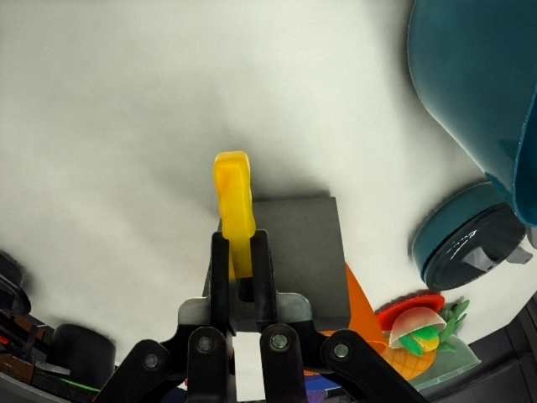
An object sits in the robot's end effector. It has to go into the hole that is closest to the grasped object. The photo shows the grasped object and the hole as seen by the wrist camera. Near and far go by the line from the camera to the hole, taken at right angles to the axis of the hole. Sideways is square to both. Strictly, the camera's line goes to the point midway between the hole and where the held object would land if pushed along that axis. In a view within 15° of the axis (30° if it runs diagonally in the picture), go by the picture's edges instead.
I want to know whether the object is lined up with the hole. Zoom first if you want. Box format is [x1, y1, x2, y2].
[160, 180, 320, 340]
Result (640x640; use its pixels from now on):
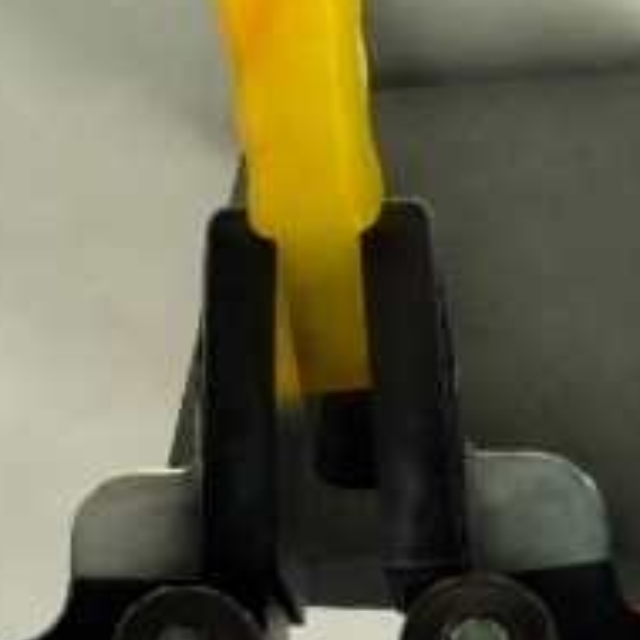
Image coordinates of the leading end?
(338, 363)
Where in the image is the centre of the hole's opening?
(384, 428)
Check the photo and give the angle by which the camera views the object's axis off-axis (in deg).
46 degrees
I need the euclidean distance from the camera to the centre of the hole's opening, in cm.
13.2 cm
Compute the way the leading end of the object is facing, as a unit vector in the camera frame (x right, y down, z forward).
[0.04, 0.87, 0.50]
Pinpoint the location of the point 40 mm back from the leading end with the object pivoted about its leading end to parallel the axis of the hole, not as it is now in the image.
(237, 103)
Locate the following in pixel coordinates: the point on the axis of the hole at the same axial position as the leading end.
(364, 378)
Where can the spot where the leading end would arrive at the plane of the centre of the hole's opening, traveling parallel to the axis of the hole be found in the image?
(359, 414)
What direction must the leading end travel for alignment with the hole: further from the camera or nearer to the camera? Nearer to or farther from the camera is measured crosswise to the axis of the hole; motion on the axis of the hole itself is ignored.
Nearer
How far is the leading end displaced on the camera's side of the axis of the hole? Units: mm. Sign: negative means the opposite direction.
-3.1
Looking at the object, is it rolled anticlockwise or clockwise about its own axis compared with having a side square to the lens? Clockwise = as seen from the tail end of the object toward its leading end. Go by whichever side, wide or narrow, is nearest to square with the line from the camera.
Clockwise
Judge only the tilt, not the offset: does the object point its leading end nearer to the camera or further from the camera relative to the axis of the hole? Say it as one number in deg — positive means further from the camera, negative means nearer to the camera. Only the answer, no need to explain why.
-10
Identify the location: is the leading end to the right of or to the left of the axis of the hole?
Left
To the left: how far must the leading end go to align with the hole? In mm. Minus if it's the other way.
-2.1
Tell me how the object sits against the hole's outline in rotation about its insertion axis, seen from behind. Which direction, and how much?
Counterclockwise, 8 degrees
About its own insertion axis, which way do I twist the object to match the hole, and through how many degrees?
Clockwise, through 8 degrees.
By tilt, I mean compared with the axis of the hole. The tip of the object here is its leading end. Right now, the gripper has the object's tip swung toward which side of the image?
Left
